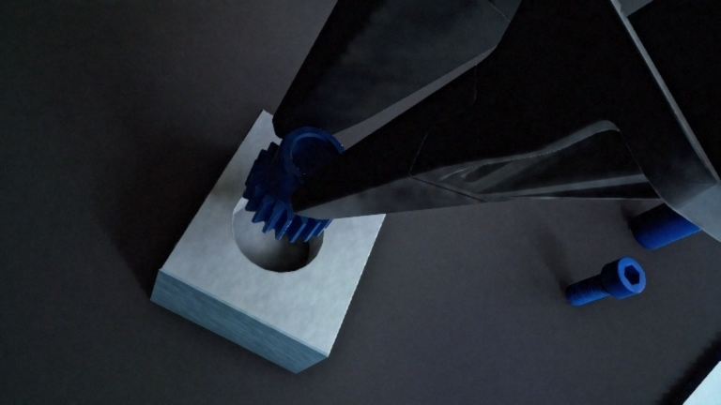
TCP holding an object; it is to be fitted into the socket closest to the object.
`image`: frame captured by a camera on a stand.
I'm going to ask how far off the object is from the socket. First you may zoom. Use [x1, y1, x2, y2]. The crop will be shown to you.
[180, 140, 360, 320]
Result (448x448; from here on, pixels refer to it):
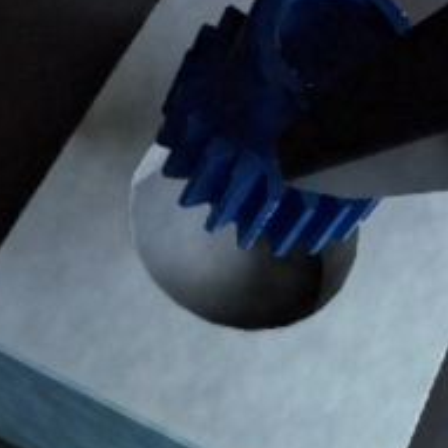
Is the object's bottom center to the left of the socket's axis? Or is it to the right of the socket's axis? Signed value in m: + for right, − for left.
-0.0017
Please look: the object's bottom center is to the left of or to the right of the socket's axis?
left
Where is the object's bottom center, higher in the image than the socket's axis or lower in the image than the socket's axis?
higher
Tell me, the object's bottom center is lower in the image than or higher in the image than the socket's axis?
higher
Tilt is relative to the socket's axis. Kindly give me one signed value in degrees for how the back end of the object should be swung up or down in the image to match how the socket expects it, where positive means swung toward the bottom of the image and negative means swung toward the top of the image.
+3.1°
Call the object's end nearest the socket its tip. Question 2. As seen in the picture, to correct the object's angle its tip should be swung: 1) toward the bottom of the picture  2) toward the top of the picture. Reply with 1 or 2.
2
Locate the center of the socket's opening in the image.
(247, 218)
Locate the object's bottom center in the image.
(271, 151)
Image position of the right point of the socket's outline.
(358, 236)
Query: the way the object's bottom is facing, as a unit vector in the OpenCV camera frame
[-0.39, 0.46, 0.80]
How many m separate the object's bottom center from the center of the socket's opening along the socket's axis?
0.0147 m
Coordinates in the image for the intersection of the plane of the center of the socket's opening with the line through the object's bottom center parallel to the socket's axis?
(232, 208)
